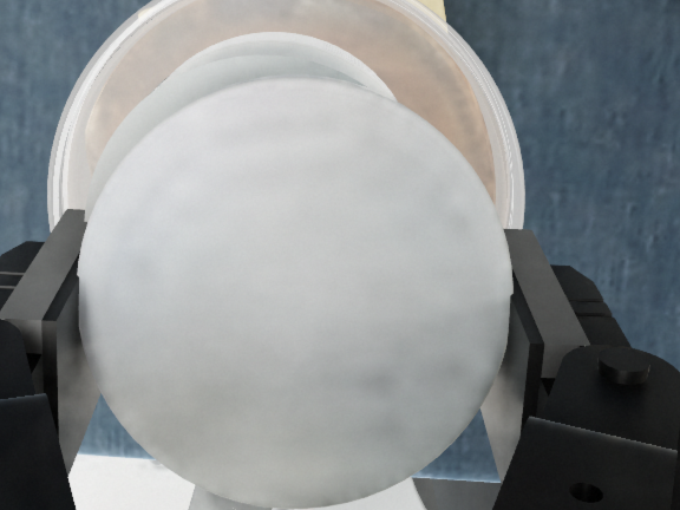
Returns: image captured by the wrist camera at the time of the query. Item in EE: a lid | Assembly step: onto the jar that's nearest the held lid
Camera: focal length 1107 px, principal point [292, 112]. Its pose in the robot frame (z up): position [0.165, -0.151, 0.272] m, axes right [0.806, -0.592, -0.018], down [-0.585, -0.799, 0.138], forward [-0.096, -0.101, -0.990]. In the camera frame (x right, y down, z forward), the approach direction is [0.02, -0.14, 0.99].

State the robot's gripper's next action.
Swing the lid's tail end 4° away from the viewer, pivoting on its leading end. Move the lid 4.7 mm to the left and 3.3 mm toward the viewer. Then push it straight on.
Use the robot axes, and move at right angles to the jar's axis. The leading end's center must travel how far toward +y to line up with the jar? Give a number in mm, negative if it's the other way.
+5.6
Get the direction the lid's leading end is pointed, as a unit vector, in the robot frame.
[-0.05, -0.05, -1.00]
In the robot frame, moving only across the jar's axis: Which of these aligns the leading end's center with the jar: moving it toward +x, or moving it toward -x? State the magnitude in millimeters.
-x, 1.2 mm
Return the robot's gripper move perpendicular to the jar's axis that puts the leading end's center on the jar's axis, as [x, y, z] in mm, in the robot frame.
[-1.2, 5.6, 0.0]
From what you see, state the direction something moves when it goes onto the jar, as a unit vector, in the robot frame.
[0.00, 0.00, -1.00]
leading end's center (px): [294, 278]
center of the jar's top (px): [263, 235]
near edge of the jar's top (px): [283, 54]
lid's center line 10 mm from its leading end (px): [294, 297]
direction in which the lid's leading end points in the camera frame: [0.01, -0.07, 1.00]
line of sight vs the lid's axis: 13°
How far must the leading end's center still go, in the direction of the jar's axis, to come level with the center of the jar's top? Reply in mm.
Unclear when looking along the axis: about 0 to 15 mm. A look from the side would help.
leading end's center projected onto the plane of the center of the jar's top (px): [295, 263]
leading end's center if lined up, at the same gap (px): [261, 249]
